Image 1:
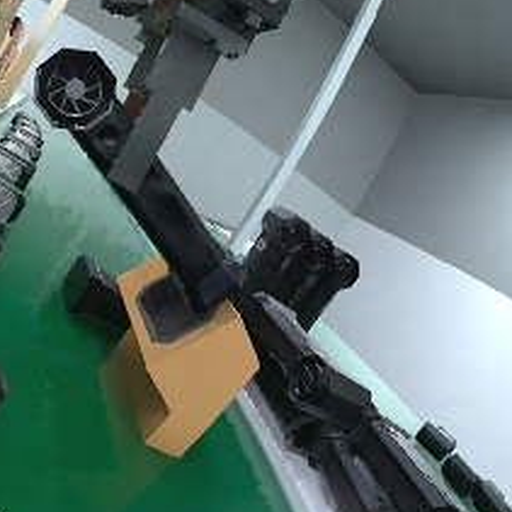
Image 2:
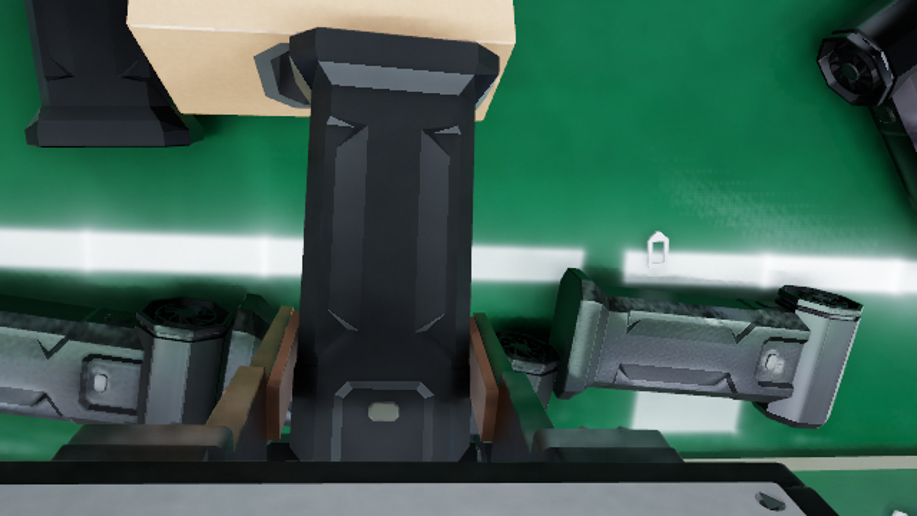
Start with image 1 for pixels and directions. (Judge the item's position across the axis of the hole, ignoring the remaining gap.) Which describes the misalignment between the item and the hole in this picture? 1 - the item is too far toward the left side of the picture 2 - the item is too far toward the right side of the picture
2

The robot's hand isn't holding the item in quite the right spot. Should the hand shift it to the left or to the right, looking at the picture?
It should shift it to the left.

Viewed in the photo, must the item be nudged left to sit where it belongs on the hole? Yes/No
Yes

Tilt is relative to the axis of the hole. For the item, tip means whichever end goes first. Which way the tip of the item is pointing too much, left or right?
It points too much to the right.

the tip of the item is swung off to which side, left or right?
right

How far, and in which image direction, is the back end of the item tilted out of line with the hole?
7.6° to the left

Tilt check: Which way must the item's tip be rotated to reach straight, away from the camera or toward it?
The tip must be rotated 2.7° away from the camera.

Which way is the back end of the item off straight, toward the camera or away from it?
Away from the camera, by 2.7°.

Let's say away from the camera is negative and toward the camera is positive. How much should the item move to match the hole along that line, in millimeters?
-6 mm
